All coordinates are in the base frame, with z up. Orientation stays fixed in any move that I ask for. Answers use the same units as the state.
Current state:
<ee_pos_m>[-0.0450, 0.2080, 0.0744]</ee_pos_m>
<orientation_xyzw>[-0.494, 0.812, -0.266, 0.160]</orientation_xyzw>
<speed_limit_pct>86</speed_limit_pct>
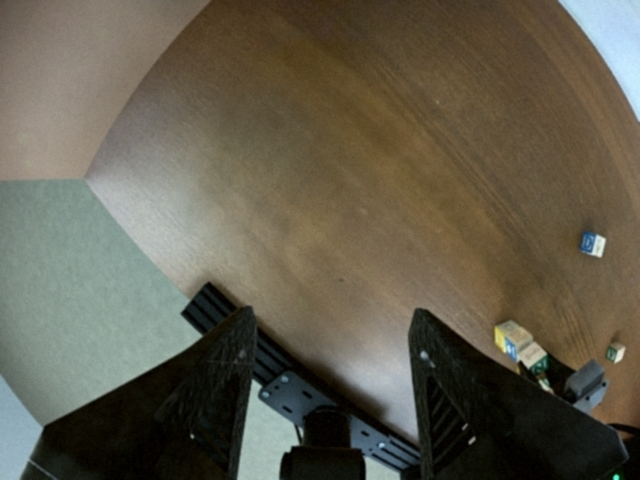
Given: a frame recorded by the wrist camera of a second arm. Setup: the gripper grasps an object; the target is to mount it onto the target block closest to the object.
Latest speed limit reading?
86%

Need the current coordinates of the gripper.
[-0.0450, 0.2080, 0.0744]
